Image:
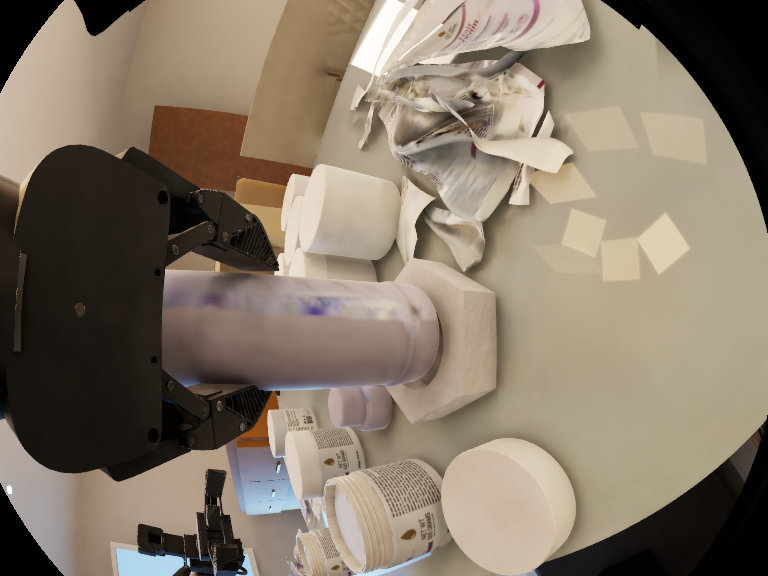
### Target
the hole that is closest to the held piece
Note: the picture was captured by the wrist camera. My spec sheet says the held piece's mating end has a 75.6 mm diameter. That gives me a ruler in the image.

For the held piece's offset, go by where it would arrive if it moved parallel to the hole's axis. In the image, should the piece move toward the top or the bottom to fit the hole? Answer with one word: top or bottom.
bottom
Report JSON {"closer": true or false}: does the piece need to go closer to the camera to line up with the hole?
{"closer": false}
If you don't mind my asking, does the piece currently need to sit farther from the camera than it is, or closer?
farther
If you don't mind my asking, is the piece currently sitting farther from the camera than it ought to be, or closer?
closer
